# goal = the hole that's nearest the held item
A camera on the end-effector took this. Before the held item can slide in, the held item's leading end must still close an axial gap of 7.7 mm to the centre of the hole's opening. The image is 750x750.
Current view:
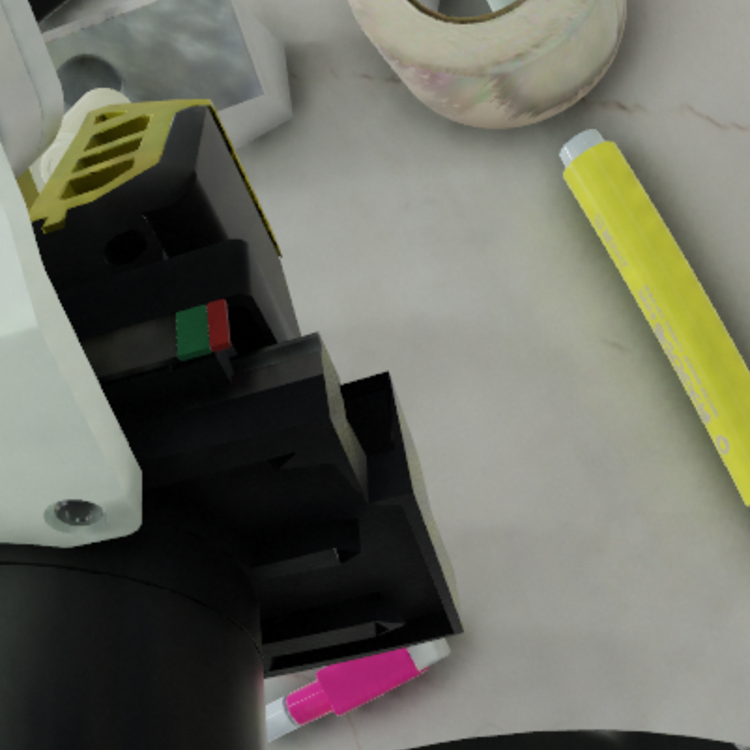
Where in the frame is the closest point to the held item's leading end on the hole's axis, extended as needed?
(86, 96)
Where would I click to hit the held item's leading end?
(105, 121)
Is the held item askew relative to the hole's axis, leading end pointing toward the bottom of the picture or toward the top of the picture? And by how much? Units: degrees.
Unclear from this view: probably between 32 degrees up and 13 degrees down. A closer look or another angle would help.
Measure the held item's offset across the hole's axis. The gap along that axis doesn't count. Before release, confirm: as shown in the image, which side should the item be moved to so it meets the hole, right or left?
Left
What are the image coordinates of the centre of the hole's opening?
(87, 91)
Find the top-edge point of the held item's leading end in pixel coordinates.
(105, 87)
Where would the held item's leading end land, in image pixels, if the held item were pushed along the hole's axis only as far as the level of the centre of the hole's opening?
(105, 115)
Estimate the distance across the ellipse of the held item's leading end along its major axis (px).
67 px
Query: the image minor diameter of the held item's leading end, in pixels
64 px
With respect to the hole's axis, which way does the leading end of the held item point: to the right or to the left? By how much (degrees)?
Hard to tell from this view: probably between 16 degrees left and 29 degrees right. I'd look again from closer, or from another side.
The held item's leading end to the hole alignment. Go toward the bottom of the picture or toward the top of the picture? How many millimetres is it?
up, 5.5 mm
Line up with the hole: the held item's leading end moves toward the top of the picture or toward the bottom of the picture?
up
